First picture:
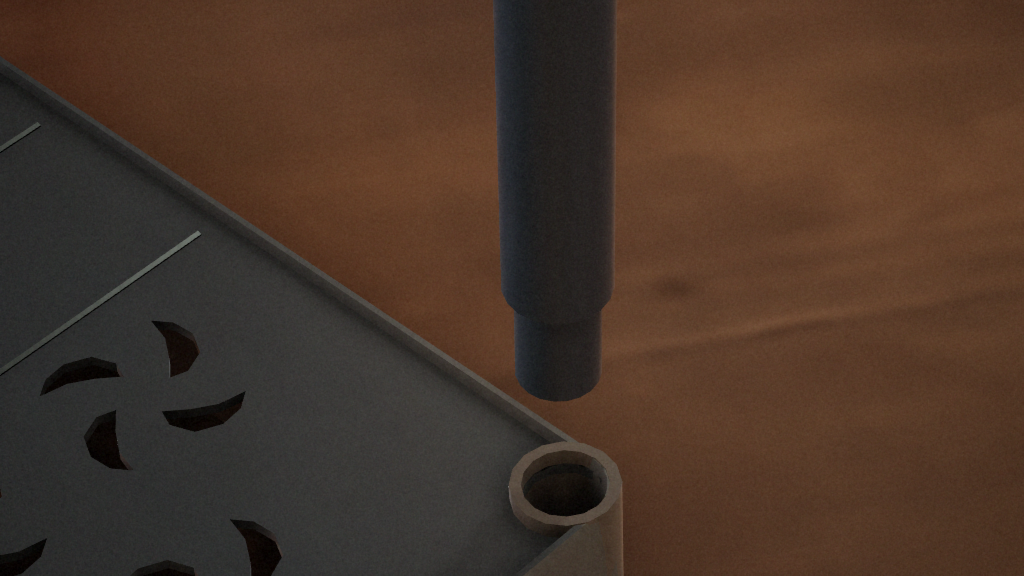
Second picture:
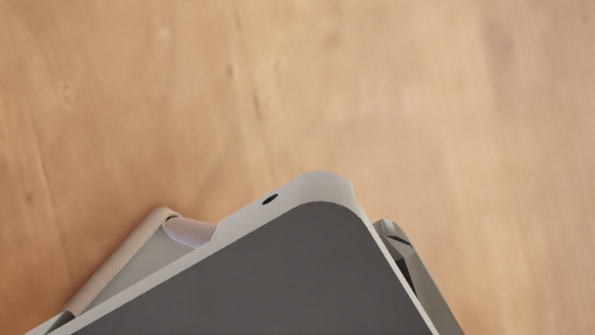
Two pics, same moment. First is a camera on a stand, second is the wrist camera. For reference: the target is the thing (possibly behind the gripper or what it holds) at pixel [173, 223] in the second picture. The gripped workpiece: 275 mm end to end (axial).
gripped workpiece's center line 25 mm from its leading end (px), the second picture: (180, 229)
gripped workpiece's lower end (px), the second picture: (173, 226)
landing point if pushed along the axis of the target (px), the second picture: (168, 224)
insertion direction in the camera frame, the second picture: [-0.38, 0.02, 0.92]
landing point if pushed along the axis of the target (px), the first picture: (561, 463)

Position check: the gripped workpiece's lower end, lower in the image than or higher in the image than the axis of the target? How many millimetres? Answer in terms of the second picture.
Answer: 0.6 mm lower

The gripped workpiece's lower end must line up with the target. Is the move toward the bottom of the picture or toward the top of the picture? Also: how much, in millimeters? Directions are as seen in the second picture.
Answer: 0.6 mm up

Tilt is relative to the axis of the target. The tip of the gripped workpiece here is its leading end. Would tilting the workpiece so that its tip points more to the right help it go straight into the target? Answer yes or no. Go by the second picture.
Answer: yes

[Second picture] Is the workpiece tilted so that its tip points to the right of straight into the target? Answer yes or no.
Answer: no
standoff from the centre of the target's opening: 20.2 mm
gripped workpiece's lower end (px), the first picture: (558, 368)
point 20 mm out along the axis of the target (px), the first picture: (562, 389)
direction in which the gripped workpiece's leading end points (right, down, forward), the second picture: [-0.41, 0.03, 0.91]
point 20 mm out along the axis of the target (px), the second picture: (178, 225)
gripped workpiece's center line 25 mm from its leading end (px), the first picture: (557, 247)
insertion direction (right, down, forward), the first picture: [0.03, 0.71, 0.70]
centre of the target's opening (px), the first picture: (565, 483)

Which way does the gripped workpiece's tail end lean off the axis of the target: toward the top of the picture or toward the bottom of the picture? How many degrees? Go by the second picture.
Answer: 1° up

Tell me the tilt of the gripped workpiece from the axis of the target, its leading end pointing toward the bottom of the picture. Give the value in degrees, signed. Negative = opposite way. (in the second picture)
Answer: 1

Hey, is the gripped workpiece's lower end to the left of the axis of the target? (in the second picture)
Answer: yes

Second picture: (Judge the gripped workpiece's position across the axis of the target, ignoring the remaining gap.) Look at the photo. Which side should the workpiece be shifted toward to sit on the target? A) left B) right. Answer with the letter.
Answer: B

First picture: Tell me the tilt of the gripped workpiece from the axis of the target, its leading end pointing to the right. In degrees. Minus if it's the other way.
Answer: -1

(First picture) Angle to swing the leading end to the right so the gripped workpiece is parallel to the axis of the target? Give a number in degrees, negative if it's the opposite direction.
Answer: 1
